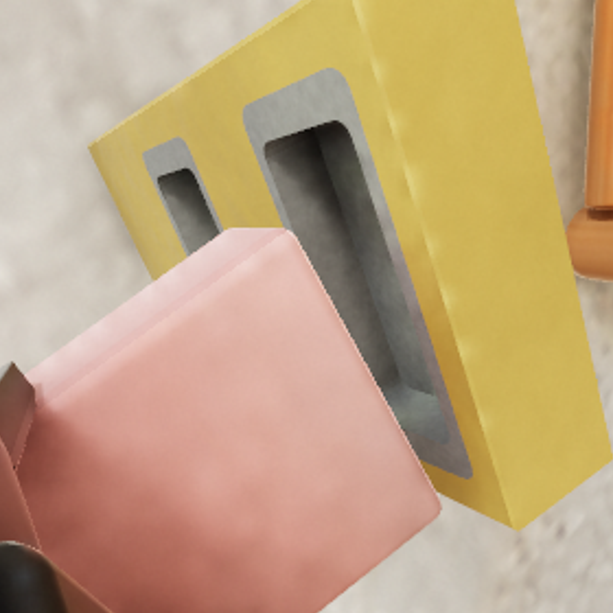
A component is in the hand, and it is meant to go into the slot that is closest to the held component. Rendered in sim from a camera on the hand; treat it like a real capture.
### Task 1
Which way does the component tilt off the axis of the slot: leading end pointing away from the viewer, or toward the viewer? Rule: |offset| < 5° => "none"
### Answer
Toward
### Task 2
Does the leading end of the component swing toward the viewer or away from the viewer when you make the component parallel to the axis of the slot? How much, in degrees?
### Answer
Away, 8°
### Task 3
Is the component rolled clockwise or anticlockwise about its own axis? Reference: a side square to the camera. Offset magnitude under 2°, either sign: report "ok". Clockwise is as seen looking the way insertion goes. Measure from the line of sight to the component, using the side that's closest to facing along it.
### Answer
Clockwise
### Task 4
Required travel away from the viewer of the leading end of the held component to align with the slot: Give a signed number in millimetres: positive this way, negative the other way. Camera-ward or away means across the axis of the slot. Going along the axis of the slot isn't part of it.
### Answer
8.0
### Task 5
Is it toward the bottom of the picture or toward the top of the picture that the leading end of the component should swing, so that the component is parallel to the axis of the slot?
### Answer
Down
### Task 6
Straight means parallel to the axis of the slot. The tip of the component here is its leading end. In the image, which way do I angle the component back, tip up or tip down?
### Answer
Tip down
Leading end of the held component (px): (343, 367)
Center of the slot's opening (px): (355, 294)
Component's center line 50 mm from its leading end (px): (116, 539)
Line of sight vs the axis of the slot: 61°
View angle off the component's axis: 73°
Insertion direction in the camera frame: [0.83, -0.51, 0.23]
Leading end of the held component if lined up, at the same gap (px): (299, 329)
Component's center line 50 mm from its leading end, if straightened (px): (99, 520)
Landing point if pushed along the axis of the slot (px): (402, 329)
